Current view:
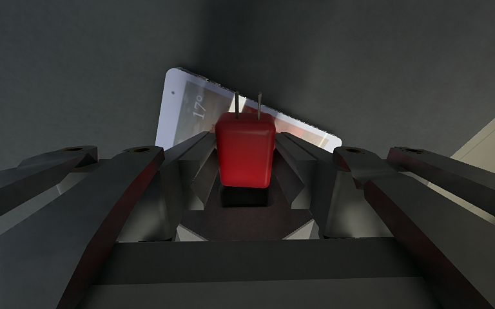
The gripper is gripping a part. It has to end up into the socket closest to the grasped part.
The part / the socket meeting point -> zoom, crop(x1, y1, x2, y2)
crop(190, 80, 360, 250)
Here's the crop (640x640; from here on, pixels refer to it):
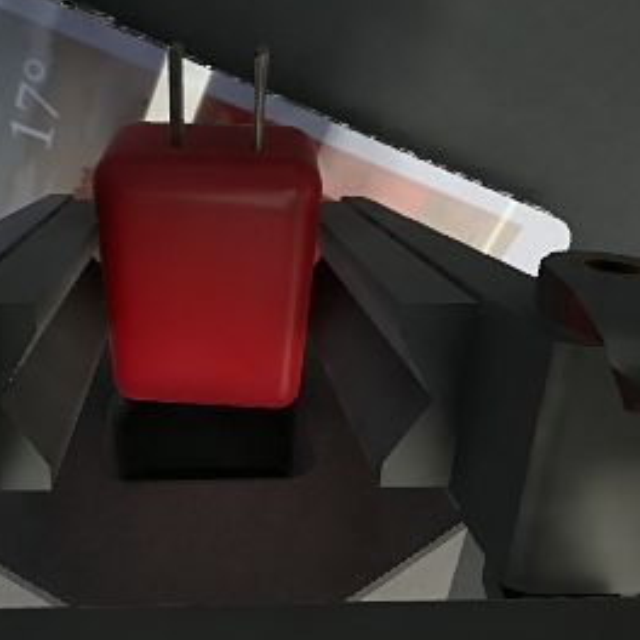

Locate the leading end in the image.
(208, 371)

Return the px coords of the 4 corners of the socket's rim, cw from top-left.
(112, 385), (296, 382), (320, 477), (92, 482)

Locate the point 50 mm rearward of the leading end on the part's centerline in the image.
(206, 136)

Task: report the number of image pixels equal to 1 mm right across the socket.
5.3

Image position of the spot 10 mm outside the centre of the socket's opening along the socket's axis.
(205, 384)

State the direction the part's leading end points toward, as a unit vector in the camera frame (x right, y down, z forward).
[0.00, 0.83, 0.56]

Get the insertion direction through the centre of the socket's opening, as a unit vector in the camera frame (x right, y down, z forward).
[0.00, 0.89, 0.46]

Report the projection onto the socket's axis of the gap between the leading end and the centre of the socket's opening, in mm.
3.8 mm

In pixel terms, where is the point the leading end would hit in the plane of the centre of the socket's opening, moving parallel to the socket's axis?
(208, 386)

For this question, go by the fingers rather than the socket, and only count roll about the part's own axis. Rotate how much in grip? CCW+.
+6°

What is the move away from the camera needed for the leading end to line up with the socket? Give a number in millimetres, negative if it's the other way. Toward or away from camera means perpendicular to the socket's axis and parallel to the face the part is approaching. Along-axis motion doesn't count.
-12.3

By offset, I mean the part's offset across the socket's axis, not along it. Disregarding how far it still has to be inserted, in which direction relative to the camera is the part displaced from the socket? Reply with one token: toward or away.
away

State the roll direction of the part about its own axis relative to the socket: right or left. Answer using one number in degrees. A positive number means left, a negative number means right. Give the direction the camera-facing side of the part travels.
6

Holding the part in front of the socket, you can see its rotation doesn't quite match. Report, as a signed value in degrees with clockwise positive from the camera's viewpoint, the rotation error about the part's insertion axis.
+6 degrees

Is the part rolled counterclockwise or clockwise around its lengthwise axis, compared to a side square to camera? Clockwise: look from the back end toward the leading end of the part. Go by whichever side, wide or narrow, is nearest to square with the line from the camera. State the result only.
Clockwise

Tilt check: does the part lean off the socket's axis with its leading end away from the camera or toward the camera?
Away

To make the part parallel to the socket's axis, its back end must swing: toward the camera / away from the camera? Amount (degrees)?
Away, 7°
